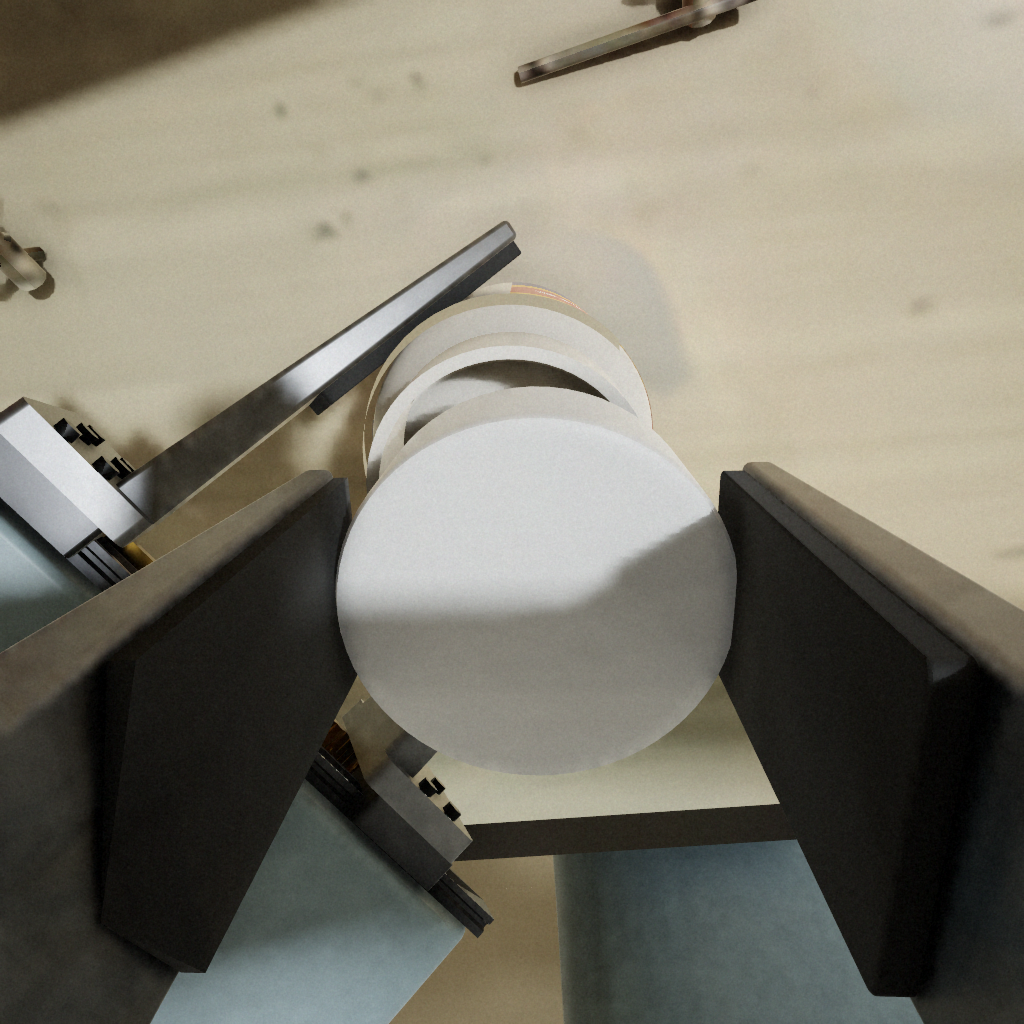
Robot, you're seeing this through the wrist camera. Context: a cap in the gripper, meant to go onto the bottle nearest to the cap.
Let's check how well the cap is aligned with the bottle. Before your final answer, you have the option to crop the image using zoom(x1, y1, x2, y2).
zoom(160, 150, 780, 770)
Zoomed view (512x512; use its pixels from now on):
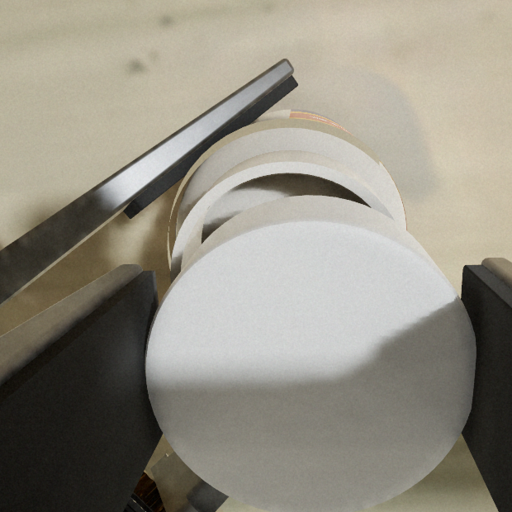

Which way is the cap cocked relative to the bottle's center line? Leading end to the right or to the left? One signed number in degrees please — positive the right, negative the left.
1

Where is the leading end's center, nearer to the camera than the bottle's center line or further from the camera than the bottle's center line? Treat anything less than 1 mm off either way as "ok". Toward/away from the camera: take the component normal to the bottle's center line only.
further

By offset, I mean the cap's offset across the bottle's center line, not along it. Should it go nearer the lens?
Yes

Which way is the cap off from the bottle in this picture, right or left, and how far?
Right, 4.0 mm

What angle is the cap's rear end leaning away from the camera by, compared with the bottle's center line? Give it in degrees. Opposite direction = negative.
-2

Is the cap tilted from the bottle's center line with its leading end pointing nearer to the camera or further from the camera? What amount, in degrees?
further, 2°
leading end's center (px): [309, 334]
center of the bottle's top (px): [289, 283]
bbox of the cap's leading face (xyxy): [172, 195, 448, 450]
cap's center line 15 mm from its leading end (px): [309, 370]
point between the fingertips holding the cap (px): [310, 344]
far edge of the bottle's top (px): [289, 388]
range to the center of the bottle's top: 10.6 cm
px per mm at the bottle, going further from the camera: 4.8
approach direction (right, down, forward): [0.02, -0.37, 0.93]
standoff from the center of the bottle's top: 5.8 mm
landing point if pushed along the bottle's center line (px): [309, 321]
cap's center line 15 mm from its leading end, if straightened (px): [311, 373]
